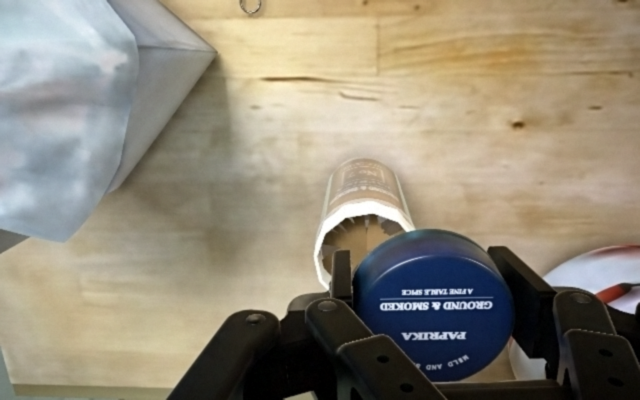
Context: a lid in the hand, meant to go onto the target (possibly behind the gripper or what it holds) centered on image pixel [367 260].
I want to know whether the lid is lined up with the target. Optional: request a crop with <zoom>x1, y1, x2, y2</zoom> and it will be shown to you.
<zoom>190, 10, 580, 400</zoom>
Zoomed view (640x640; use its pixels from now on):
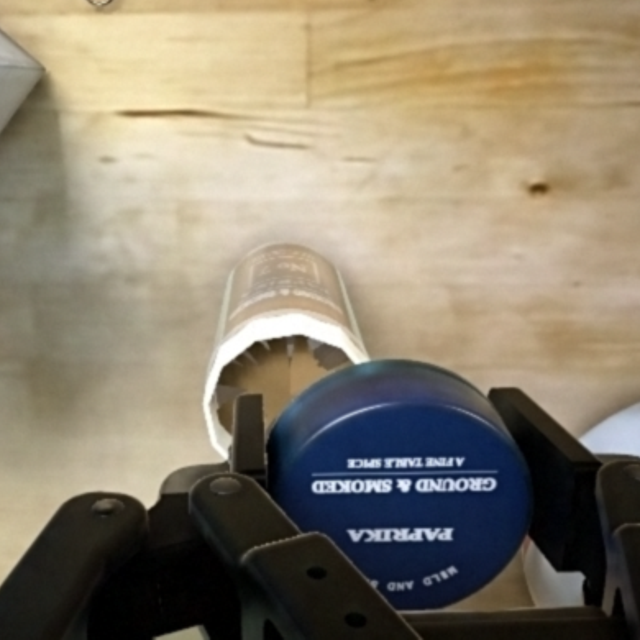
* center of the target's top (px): x=291, y=411
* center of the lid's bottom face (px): x=384, y=469
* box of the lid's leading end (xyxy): [262, 359, 509, 567]
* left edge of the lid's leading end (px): x=263, y=491
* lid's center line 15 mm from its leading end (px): x=399, y=513
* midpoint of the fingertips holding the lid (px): x=373, y=424
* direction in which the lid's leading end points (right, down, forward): [0.02, -0.37, 0.93]
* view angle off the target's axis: 25°
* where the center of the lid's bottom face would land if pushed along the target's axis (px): x=363, y=400
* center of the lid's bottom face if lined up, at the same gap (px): x=297, y=482
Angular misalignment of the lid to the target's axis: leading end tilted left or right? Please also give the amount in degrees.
left, 2°
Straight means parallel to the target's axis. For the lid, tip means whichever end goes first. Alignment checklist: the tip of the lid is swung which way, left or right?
left
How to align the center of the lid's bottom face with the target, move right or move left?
left
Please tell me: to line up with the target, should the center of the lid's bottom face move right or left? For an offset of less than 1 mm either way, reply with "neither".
left
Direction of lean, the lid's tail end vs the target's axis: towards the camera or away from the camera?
away
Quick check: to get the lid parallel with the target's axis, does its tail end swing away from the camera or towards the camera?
towards
